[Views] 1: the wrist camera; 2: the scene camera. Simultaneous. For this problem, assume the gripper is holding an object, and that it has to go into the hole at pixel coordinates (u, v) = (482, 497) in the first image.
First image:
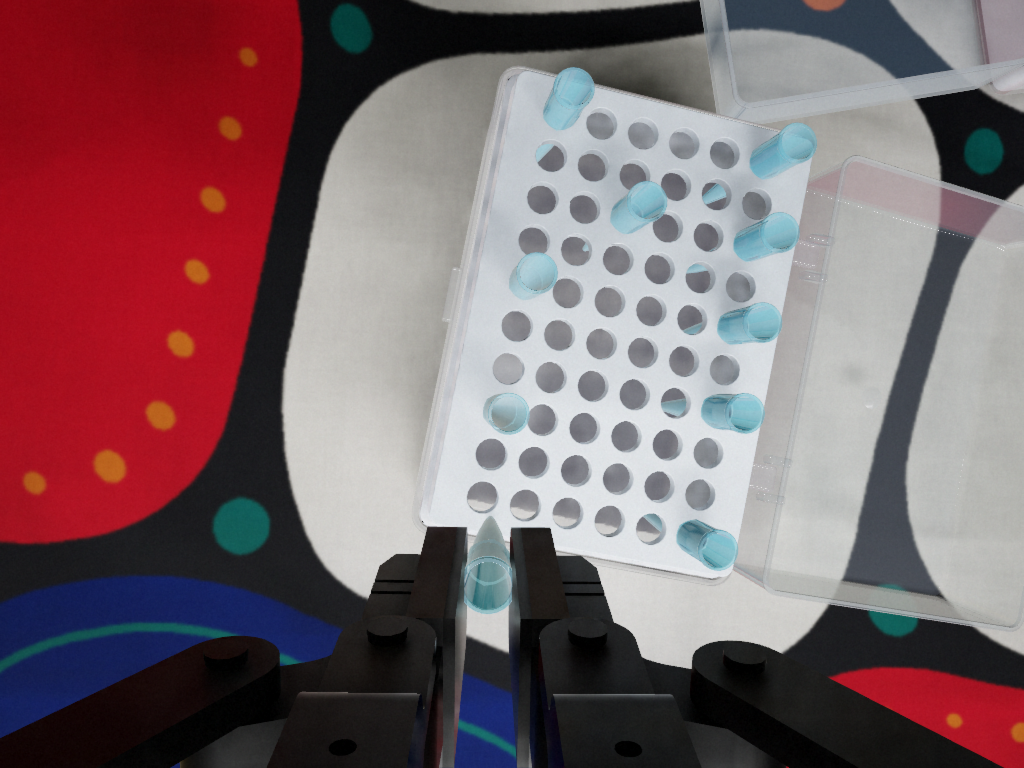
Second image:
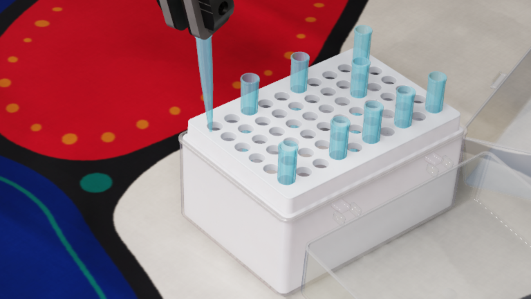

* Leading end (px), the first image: (490, 518)
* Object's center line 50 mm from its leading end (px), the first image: (488, 559)
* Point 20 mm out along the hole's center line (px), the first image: (490, 508)
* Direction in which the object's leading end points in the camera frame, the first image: [-0.02, 0.00, 1.00]
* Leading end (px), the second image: (210, 131)
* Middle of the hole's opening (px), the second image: (215, 125)
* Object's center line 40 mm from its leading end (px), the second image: (205, 58)
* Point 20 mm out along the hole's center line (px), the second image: (215, 91)
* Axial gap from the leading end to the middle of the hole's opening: 0.3 mm
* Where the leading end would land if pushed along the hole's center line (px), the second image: (210, 132)
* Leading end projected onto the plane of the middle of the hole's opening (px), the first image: (490, 518)
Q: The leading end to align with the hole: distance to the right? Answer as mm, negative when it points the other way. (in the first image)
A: -1.8
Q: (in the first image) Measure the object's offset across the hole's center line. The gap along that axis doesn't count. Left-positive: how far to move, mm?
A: 1.8 mm
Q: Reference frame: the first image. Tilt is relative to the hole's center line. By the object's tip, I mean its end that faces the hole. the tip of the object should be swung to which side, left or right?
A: left
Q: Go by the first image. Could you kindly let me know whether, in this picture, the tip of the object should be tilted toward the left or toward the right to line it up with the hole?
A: The tip should be tilted toward the left.
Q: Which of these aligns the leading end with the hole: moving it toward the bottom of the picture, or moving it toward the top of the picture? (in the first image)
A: Up
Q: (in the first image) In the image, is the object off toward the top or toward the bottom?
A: Bottom
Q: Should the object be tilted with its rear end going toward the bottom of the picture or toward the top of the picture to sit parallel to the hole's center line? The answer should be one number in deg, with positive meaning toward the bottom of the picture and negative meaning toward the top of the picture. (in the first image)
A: 0
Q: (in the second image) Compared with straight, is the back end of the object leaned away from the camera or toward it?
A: Away from the camera
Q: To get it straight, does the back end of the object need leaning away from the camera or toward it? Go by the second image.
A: Toward the camera
